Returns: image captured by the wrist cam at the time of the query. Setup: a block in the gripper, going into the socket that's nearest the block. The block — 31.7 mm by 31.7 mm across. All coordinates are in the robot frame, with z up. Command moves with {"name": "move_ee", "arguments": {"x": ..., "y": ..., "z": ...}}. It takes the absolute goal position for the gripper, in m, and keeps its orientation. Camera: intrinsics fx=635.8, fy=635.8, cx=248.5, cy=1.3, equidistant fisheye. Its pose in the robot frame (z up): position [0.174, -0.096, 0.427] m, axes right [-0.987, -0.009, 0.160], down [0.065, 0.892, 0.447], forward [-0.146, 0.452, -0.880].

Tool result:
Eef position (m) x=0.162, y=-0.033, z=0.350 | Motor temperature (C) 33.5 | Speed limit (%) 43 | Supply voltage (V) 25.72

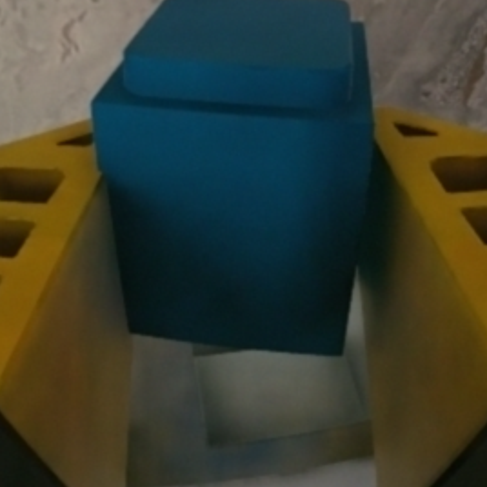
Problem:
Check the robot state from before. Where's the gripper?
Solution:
x=0.162, y=-0.033, z=0.350
